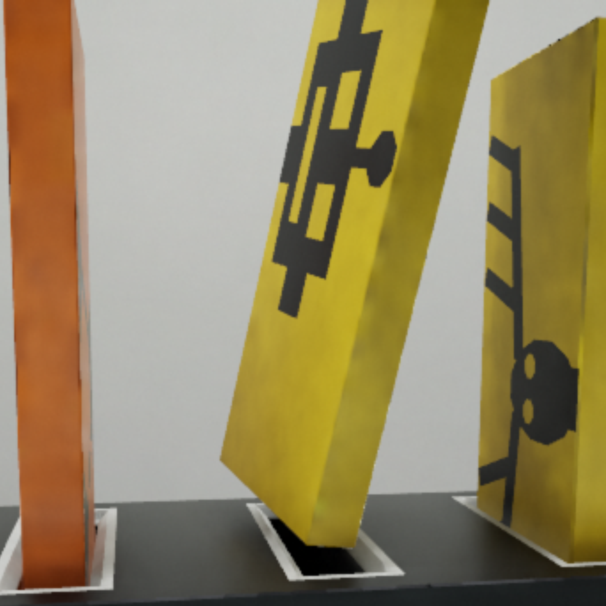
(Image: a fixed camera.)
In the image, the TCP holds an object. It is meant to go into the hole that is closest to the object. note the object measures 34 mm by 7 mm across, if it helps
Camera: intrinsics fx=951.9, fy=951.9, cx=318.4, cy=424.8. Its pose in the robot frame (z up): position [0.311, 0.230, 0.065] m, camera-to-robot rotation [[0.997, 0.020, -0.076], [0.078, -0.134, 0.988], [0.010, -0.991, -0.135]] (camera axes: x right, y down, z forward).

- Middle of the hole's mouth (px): (314, 534)
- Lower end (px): (279, 501)
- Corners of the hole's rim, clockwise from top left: (258, 506), (323, 503), (387, 570), (302, 575)
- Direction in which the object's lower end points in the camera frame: [-0.22, 0.96, 0.19]
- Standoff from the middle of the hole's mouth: 5 mm
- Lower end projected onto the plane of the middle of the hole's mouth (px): (279, 534)
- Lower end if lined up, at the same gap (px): (314, 500)
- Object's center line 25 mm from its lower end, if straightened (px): (280, 317)

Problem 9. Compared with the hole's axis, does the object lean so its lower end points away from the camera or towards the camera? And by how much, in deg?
4 degrees away

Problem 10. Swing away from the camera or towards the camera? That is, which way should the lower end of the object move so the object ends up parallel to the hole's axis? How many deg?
4 degrees towards

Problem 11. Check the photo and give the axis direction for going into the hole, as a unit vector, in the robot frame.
[0.00, 0.00, -1.00]

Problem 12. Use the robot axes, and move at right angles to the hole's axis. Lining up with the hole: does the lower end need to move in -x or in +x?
+x

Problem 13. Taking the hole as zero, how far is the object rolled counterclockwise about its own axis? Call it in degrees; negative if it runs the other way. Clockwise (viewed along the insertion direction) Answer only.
13

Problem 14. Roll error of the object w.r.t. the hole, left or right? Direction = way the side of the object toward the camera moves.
Right

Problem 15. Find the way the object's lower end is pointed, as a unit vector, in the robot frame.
[-0.22, 0.04, -0.98]

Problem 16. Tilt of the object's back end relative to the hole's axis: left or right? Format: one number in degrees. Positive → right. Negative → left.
12
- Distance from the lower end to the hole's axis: 5 mm
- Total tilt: 13 degrees
